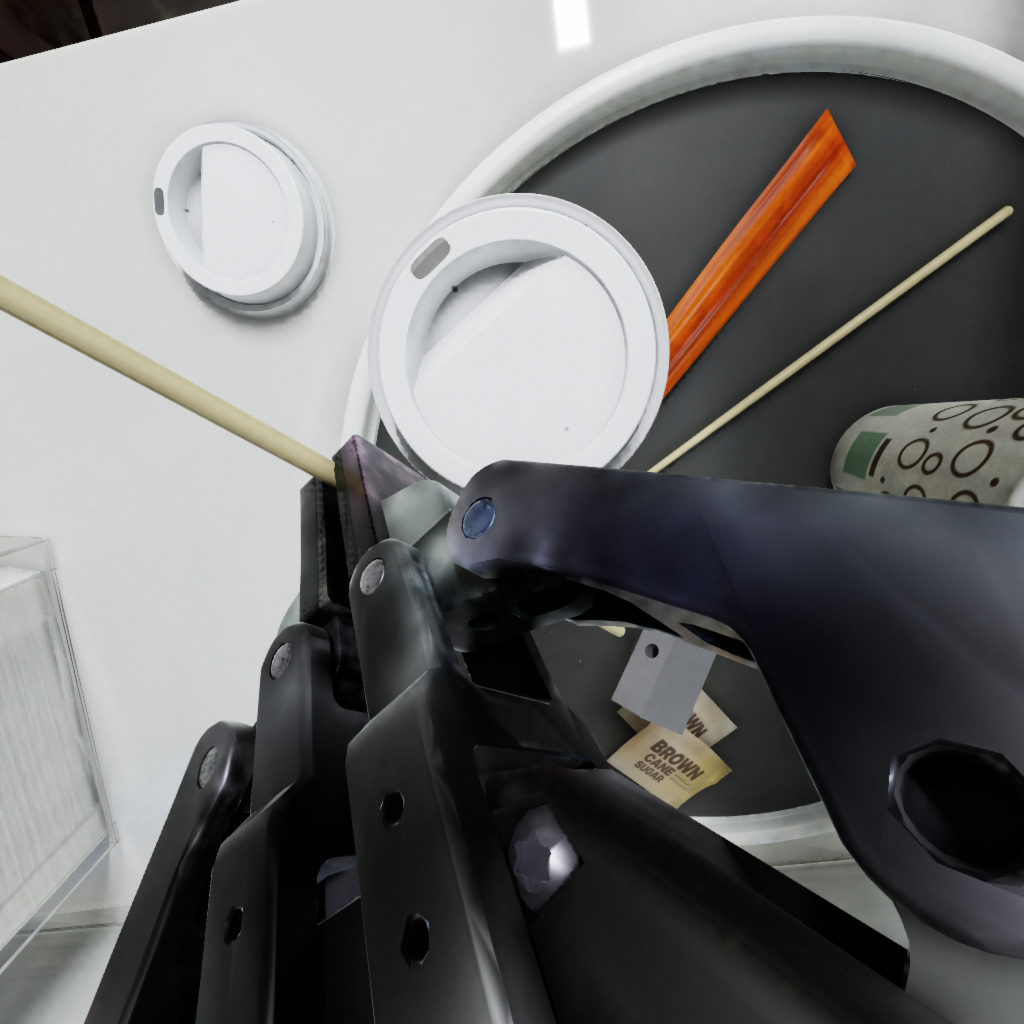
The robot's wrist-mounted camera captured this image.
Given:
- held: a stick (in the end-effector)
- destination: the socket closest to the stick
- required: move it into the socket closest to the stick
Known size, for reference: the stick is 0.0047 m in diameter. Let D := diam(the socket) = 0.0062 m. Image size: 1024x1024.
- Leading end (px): (620,631)
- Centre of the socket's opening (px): (651,650)
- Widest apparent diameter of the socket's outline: 15 px
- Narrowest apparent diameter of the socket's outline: 14 px
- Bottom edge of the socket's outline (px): (653,658)
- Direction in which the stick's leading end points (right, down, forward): [0.59, 0.41, 0.69]
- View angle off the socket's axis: 27 degrees
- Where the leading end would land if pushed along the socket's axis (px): (641,645)
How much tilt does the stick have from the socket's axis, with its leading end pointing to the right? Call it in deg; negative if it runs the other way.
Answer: 0
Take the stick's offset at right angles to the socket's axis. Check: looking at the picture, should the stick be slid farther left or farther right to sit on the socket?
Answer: Farther right
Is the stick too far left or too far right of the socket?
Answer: left
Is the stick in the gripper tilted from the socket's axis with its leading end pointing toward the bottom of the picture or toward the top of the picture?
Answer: Up
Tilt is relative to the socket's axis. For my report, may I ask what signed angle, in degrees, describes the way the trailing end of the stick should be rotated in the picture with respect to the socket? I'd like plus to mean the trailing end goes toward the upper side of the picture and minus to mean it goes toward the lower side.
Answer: +4°
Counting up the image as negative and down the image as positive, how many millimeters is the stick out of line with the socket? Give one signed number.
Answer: -3 mm
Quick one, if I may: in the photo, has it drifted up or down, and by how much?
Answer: Up, 3 mm
